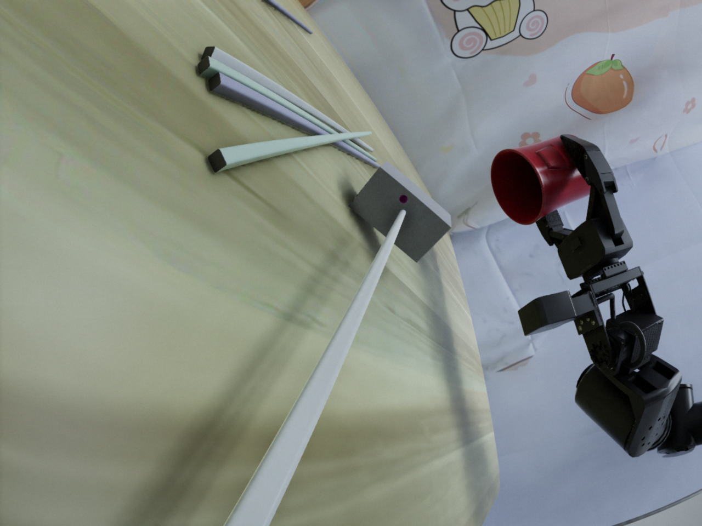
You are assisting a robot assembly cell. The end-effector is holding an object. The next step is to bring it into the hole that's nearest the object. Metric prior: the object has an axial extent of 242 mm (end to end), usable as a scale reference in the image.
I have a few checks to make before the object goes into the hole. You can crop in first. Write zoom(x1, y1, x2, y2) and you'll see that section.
zoom(360, 160, 460, 260)
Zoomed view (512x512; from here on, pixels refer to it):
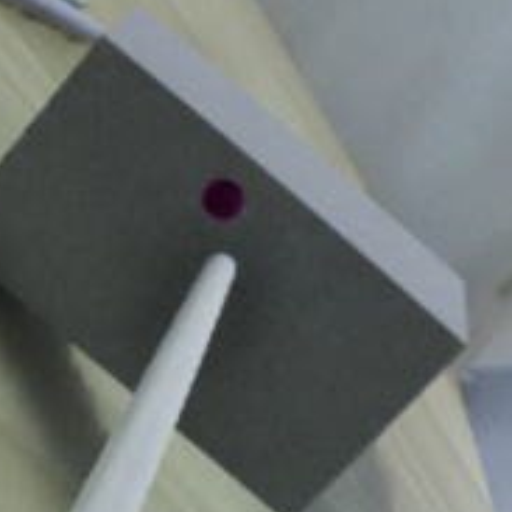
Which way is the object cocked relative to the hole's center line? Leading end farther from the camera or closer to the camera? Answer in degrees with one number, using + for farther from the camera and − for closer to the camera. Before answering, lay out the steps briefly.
If it were straight, the object would be seen about 17° from end-on
It's seen about 17° from end-on
Its tail end leans 17 - 17 = 0°
So: 0
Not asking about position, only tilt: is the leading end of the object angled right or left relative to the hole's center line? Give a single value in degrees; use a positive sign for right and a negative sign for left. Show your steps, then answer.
Leading end at [221, 266]
50 mm back along its center line: [161, 393]
If it were straight, that would be at [169, 396]
The difference has a component of 8.9 px left
At about 9.45 px/mm, that's 8.9 / 9.45 = 0.9 mm
Its tail end leans asin(0.9 / 50) = 1° that way, so its leading end points right
So: +1
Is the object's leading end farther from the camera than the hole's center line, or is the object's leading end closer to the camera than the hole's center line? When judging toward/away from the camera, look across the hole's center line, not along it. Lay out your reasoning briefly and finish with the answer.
Leading end at [221, 266], hole at [222, 199]
Gap along the axis ≈ 6.1 mm
Pushed straight in, it lands at [226, 254]
Its miss has a component of 48.7 px farther from the camera
Scale that way ≈ 7.05 px/mm
Offset = 48.7 / 7.05 = 6.9 mm
So: Farther
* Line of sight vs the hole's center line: 15°
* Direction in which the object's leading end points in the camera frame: [0.27, -0.41, 0.87]
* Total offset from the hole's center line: 7.6 mm
